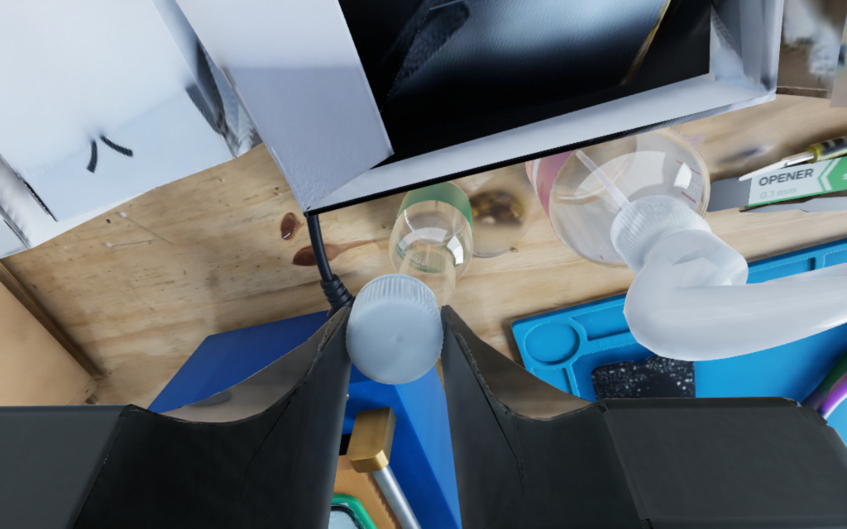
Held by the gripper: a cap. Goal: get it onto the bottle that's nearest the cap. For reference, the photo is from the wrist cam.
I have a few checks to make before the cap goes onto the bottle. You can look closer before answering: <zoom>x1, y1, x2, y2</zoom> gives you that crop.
<zoom>290, 180, 510, 400</zoom>
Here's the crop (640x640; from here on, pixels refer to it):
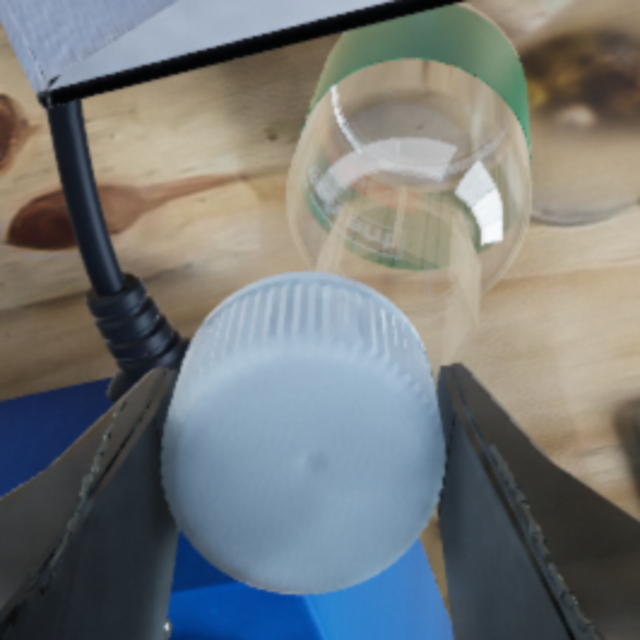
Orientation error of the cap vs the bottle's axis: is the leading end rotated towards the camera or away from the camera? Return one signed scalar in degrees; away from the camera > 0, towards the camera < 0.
15
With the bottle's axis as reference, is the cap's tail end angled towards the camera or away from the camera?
towards
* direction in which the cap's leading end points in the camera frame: [-0.04, -0.27, 0.96]
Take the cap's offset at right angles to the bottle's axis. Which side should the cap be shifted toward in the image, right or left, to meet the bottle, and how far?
Right, 10 mm
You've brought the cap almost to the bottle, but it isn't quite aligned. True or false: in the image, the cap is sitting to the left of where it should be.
True
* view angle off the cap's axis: 22 degrees
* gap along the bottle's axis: 30 mm
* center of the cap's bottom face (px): (307, 390)
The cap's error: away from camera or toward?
Toward the camera.
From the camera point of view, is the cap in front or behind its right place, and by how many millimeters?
In front, 8 mm
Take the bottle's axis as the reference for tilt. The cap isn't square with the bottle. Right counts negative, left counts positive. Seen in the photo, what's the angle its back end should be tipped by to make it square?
4°
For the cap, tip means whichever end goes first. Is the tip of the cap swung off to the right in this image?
No.
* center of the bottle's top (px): (389, 323)
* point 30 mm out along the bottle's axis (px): (373, 448)
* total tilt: 15 degrees
